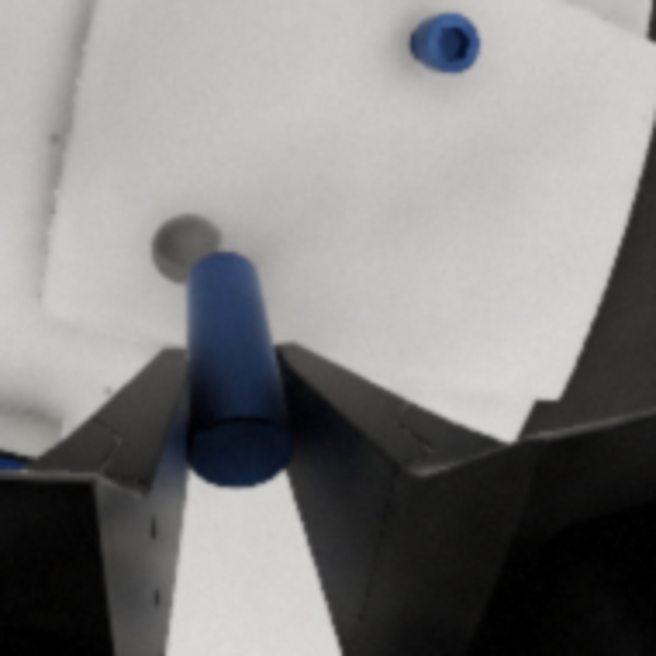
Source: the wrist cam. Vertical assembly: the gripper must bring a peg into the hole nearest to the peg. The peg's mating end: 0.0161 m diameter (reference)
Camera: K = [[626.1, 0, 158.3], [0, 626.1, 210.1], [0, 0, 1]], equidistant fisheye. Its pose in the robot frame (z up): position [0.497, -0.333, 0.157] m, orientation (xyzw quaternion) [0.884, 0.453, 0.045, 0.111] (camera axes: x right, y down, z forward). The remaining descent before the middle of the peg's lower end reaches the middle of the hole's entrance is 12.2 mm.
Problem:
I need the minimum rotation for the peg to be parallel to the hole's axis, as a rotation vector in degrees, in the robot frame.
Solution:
[-7, -8, 0]

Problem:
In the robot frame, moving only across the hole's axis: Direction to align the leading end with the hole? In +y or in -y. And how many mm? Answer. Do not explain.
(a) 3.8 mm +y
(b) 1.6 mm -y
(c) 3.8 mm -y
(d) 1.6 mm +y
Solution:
c

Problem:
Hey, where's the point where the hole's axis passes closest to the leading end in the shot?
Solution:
(189, 267)

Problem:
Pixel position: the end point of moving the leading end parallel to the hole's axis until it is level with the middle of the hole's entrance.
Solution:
(218, 265)

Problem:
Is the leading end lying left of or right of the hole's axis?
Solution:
right

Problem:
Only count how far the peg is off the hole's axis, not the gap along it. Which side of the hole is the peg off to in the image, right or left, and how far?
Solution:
Right, 6.6 mm

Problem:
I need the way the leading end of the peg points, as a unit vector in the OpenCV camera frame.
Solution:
[0.03, -0.42, 0.91]

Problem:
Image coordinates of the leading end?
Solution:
(222, 283)

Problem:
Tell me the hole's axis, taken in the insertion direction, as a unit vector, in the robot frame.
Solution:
[0.00, 0.00, -1.00]

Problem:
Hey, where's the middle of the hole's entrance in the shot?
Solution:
(187, 250)

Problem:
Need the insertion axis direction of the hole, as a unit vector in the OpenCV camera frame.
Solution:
[0.02, -0.24, 0.97]

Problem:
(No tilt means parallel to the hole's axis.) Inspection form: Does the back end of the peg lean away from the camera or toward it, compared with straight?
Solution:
The back end leans 11° away from the camera.

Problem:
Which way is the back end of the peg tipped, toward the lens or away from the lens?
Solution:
Away from the lens

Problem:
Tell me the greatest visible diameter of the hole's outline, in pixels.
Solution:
73 px

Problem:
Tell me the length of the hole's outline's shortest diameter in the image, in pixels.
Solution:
70 px

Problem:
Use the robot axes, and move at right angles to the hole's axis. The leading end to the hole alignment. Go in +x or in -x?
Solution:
-x

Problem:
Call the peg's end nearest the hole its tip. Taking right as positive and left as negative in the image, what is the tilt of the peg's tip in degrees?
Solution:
2°

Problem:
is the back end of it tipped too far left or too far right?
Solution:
left

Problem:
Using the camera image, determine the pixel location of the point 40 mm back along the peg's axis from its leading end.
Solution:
(235, 412)

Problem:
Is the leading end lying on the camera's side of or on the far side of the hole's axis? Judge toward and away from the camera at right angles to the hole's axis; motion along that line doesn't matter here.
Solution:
far side

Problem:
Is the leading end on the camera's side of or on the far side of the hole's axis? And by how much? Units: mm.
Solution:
far side, 4.7 mm
